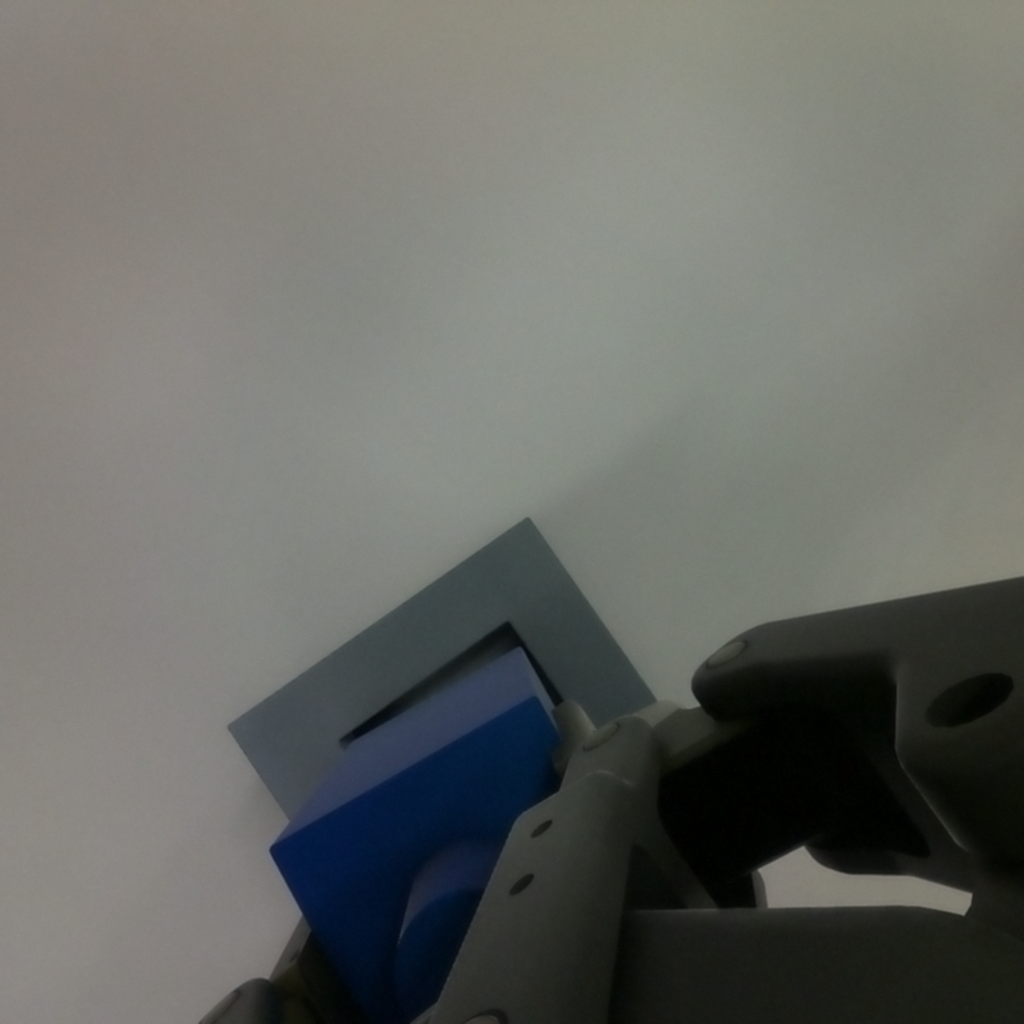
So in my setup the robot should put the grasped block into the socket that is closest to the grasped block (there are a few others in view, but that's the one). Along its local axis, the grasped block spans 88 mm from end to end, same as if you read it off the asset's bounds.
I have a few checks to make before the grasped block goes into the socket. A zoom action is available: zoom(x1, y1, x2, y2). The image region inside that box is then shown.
zoom(260, 474, 810, 1024)
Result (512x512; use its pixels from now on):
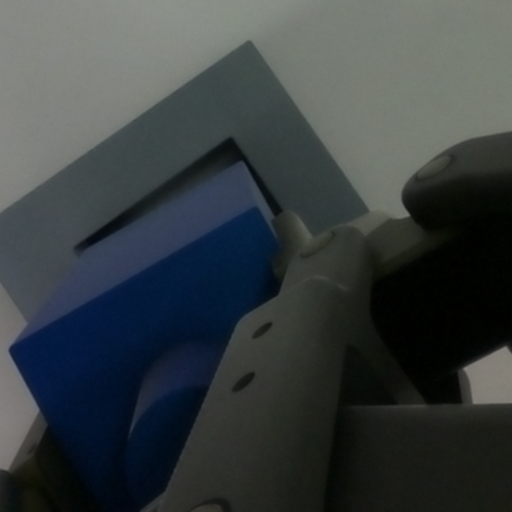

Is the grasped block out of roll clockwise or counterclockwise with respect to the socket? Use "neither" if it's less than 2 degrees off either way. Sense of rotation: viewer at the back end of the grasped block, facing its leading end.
clockwise

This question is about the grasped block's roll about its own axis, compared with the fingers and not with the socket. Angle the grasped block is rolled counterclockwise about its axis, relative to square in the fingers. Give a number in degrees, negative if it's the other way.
-6

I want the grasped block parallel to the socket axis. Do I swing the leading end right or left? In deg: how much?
1 degree left

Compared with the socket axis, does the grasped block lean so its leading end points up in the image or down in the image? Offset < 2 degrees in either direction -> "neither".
neither

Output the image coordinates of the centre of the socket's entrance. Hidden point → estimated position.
(207,271)

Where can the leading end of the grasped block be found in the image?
(207,284)

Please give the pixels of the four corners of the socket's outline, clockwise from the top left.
(71,248), (231,135), (342,295), (182,412)

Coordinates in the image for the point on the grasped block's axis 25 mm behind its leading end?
(206,315)

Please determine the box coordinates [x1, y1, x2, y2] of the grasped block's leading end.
[83, 159, 331, 412]

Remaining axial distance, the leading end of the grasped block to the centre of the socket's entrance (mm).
Hard to tell when looking along the axis: probably 0 to 17 mm. A look from the side would help.

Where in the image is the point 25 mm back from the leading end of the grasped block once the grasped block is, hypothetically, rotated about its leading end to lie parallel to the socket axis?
(207,313)

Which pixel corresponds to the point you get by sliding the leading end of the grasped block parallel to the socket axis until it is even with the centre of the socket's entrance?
(207,271)

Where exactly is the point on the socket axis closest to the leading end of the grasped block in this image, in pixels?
(207,285)
